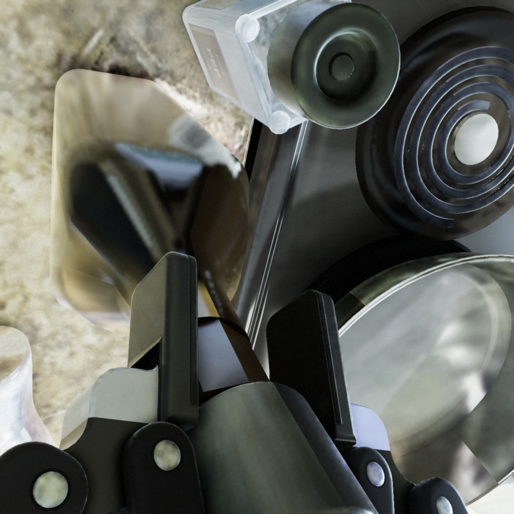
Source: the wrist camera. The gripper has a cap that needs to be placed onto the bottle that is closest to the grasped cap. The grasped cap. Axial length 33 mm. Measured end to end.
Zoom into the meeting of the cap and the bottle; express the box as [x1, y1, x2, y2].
[150, 314, 350, 514]
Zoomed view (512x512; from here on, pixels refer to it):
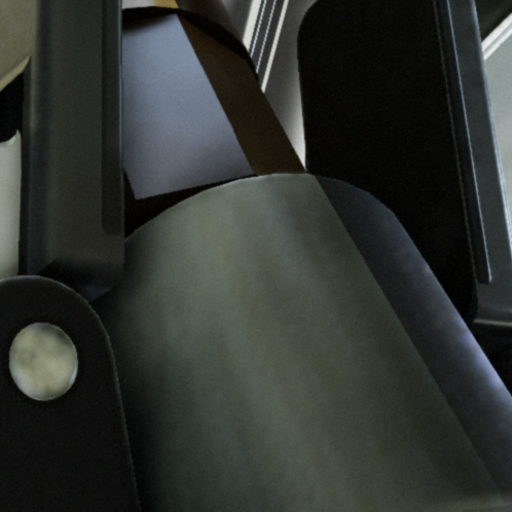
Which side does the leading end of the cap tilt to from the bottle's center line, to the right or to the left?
left
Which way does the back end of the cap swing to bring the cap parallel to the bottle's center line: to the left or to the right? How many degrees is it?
2 deg left
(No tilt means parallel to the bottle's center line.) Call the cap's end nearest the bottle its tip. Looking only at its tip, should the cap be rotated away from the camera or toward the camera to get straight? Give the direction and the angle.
Away from the camera, 3°
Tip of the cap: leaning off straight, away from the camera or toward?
Toward
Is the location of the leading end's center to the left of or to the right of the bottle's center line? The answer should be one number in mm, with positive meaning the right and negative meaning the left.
2
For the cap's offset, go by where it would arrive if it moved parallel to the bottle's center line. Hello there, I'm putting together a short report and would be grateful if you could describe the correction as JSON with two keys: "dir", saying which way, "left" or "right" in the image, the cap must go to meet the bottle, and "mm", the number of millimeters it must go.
{"dir": "left", "mm": 2}
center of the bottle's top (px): (200, 299)
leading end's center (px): (235, 314)
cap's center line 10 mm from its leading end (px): (279, 408)
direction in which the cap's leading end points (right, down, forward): [-0.35, -0.45, 0.82]
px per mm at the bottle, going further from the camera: 8.7
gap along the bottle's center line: 3 mm
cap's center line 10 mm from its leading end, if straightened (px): (274, 405)
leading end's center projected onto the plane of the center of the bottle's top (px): (225, 288)
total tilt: 3 deg
